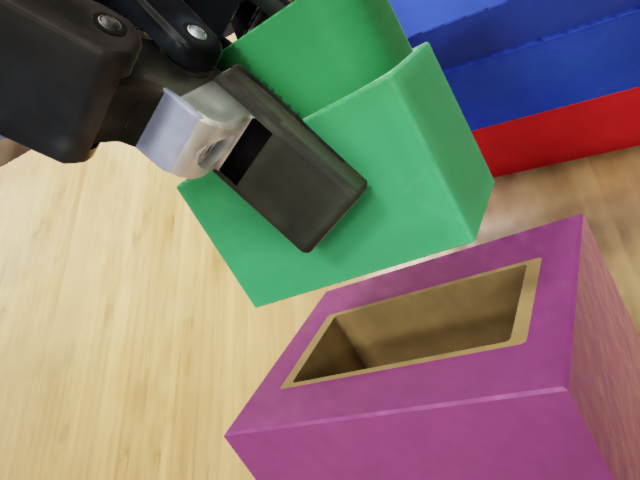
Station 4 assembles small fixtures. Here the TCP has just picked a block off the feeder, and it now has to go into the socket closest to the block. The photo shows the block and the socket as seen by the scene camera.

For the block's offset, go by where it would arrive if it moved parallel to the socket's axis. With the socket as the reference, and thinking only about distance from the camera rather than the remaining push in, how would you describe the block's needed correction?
Further from the camera
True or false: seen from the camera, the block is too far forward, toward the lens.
True
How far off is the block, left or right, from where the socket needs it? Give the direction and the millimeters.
3 mm right
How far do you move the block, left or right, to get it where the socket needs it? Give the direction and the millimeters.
3 mm left
